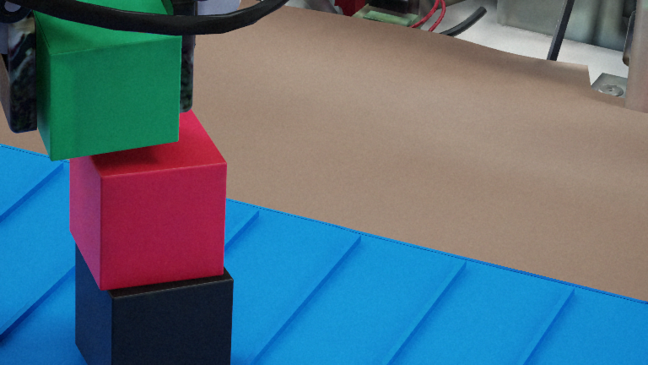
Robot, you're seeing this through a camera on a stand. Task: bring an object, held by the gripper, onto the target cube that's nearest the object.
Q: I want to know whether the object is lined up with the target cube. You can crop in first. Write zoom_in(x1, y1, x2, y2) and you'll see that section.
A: zoom_in(0, 0, 320, 320)
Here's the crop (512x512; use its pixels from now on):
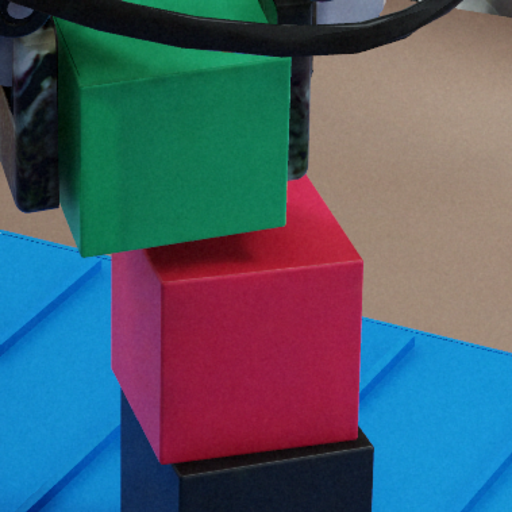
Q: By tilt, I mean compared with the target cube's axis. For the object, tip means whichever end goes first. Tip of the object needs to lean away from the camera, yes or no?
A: No
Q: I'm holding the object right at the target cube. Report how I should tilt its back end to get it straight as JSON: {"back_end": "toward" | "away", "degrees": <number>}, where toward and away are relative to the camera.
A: {"back_end": "away", "degrees": 12}
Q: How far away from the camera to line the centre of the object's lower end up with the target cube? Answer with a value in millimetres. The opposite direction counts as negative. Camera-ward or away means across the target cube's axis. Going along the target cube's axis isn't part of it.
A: 1.2
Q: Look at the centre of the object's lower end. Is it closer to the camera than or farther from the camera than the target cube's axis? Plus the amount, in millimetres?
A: Closer, 1.2 mm
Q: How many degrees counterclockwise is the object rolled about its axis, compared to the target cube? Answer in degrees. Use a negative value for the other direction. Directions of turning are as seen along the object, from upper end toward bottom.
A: 0
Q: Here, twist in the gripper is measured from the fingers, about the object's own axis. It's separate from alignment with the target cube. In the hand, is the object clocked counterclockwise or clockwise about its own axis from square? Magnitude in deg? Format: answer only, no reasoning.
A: 0 degrees
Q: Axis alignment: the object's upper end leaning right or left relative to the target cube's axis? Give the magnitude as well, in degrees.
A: 0 degrees
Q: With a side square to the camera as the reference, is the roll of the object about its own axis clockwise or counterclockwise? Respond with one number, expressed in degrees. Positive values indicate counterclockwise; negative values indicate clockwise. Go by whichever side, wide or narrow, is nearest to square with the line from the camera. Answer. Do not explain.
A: 15
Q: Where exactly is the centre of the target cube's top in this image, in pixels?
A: (235, 225)
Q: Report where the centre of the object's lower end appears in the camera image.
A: (157, 180)
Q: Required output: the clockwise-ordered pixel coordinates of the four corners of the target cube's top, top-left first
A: (109, 191), (306, 170), (365, 260), (161, 283)
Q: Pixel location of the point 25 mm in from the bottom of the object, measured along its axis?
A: (158, 61)
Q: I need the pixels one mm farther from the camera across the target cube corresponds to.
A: 2.6
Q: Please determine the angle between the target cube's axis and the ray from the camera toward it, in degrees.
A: 63 degrees
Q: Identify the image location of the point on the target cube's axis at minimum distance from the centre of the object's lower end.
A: (236, 178)
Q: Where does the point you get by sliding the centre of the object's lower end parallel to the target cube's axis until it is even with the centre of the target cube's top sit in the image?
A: (157, 227)
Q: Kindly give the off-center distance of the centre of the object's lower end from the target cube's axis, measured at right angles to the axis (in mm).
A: 13.4 mm
